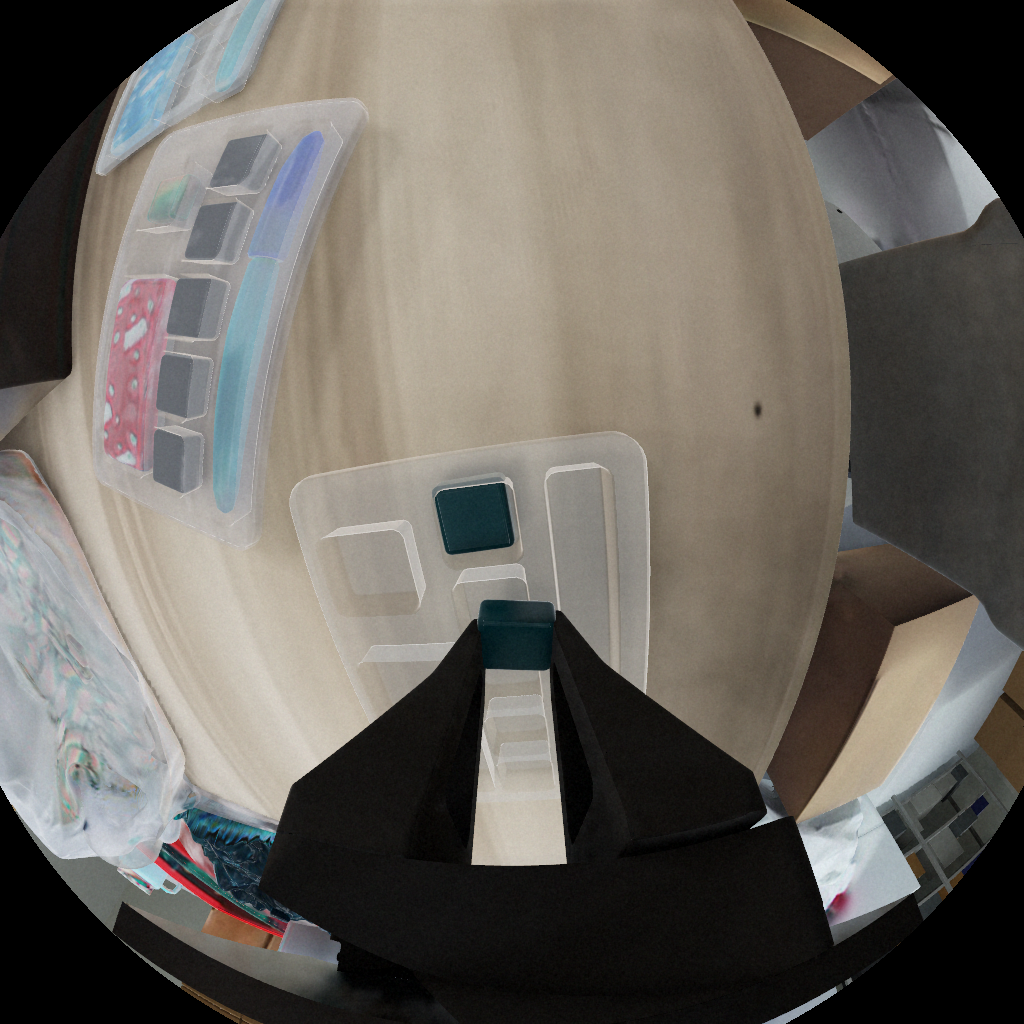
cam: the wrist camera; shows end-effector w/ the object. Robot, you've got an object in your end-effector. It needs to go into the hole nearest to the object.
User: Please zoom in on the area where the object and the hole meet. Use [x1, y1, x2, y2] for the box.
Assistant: [370, 450, 610, 690]
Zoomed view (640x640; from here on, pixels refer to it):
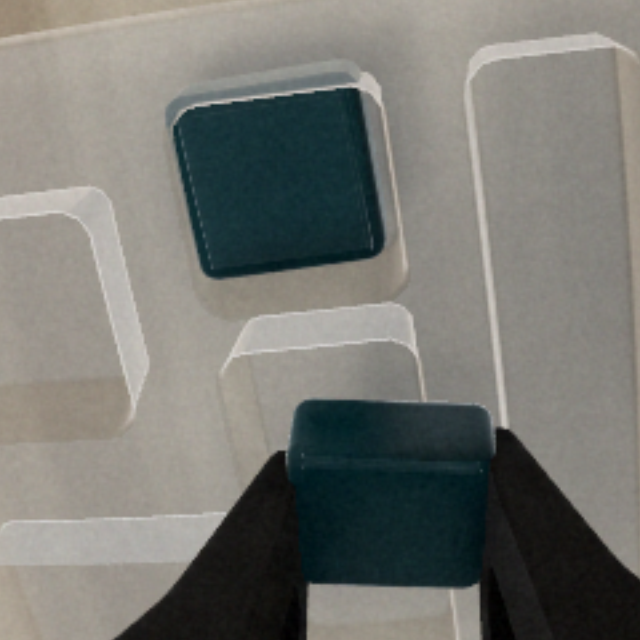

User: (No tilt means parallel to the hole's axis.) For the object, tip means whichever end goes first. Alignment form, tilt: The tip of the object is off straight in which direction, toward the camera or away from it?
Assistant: The tip is off straight by 10° toward the camera.

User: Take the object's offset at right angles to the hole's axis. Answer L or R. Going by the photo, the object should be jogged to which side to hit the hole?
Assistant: L

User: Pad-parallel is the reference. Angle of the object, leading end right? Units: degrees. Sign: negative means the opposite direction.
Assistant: 2

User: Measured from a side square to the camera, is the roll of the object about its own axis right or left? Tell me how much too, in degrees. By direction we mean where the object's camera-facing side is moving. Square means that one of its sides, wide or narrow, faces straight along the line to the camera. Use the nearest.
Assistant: 0 degrees

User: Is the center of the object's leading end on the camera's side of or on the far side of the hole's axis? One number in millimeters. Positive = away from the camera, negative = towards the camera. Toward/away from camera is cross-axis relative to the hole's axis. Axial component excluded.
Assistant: 0

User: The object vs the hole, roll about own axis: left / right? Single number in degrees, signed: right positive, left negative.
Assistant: 9
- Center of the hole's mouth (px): (330, 440)
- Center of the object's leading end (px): (391, 464)
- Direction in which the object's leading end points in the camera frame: [0.04, -0.46, 0.89]
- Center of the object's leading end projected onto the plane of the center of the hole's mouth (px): (392, 447)
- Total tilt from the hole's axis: 10 degrees
